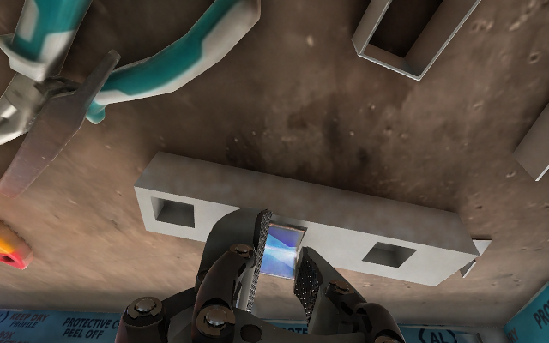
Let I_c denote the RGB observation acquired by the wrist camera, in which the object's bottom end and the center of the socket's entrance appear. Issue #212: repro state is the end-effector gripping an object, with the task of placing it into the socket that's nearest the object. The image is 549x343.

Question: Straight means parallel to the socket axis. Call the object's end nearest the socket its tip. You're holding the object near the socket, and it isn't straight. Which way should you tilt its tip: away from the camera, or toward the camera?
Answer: toward
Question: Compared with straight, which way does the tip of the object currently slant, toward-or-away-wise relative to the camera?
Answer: Away from the camera
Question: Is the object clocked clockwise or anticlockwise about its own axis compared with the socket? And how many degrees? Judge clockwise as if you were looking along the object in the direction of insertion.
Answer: 1° anticlockwise
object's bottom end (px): (282, 238)
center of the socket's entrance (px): (282, 234)
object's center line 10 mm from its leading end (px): (281, 251)
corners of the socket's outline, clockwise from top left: (265, 219), (307, 227), (298, 248), (260, 241)
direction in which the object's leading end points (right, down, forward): [0.08, -0.48, 0.87]
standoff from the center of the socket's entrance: 2.6 mm
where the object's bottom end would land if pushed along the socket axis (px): (282, 234)
